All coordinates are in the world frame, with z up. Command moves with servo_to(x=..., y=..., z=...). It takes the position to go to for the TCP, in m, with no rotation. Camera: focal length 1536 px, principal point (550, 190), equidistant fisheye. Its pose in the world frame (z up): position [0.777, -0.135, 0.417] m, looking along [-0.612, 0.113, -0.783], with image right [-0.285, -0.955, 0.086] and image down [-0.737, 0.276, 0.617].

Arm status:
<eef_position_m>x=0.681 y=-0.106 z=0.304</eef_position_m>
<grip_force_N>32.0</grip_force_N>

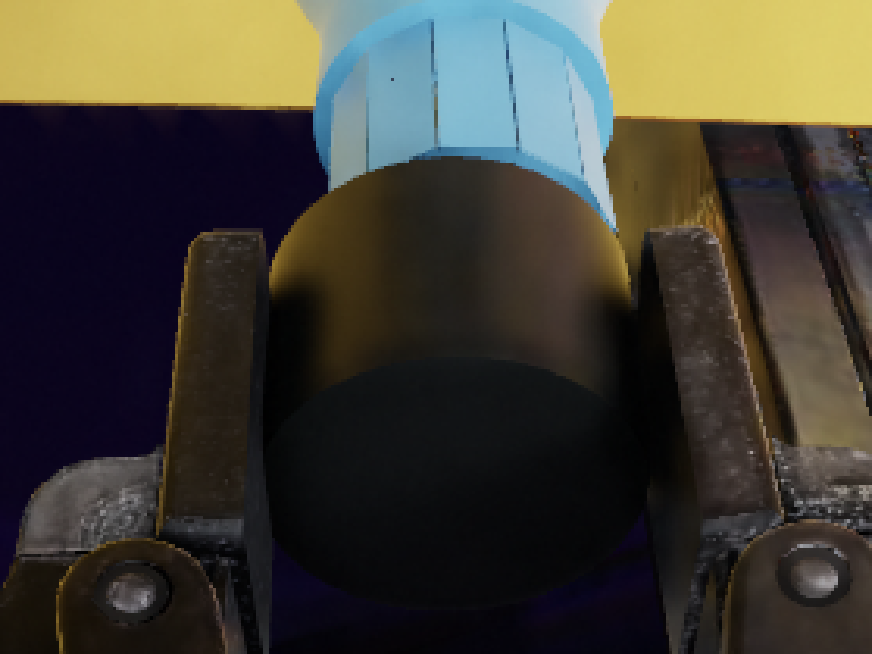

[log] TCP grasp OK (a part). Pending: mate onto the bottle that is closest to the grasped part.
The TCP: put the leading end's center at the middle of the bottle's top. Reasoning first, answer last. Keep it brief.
Now at x=0.681 y=-0.106 z=0.304
Move by x=-0.003 y=-0.002 z=-0.008
x: 0.681 - 0.003 = 0.678
y: -0.106 - 0.002 = -0.108
z: 0.304 - 0.008 = 0.296
Answer: servo_to(x=0.678, y=-0.108, z=0.296)
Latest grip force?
32.0 N
